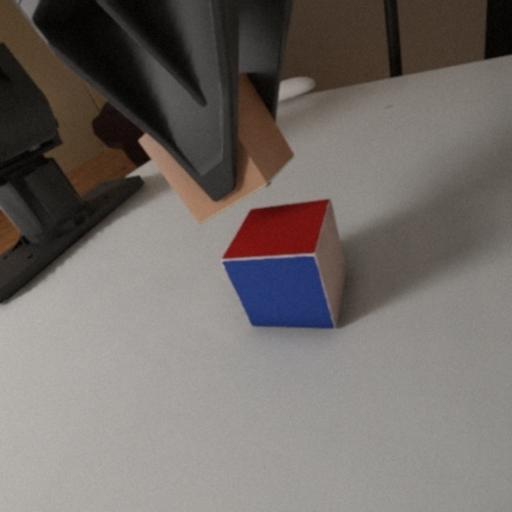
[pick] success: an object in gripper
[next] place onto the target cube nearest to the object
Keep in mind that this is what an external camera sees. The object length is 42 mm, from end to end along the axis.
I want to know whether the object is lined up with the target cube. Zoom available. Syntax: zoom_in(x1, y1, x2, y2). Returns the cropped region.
zoom_in(120, 90, 350, 320)
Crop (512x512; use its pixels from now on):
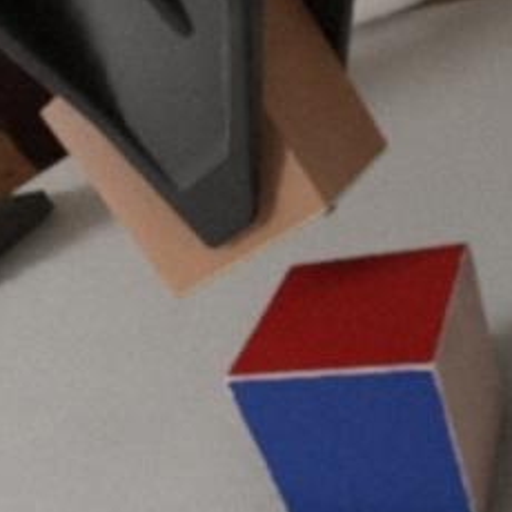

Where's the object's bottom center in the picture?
(289, 223)

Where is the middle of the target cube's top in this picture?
(350, 306)

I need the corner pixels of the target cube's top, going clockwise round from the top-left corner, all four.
(288, 263), (471, 239), (436, 365), (220, 379)

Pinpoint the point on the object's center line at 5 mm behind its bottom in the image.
(275, 202)

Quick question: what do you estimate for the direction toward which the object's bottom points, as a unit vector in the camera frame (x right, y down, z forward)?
[0.55, 0.79, 0.26]

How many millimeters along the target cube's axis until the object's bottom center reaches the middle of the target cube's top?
13.3 mm

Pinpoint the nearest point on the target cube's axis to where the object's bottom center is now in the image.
(330, 246)

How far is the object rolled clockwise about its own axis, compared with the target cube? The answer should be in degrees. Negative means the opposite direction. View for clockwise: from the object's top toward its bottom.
-1

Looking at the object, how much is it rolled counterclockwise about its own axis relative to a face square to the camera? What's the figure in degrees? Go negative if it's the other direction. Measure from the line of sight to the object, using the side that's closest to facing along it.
-30

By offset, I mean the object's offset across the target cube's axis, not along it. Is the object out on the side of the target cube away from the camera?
Yes

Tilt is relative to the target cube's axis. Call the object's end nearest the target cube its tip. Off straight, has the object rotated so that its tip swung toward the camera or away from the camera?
Toward the camera

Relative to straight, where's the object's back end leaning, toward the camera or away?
It's leaning away from the camera.

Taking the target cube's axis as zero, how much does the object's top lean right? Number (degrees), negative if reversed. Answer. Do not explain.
-14

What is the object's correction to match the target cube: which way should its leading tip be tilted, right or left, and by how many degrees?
Left, 14 degrees

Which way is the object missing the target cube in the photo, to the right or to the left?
It's missing it to the left.

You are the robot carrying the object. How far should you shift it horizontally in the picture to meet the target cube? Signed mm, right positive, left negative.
+5.9 mm
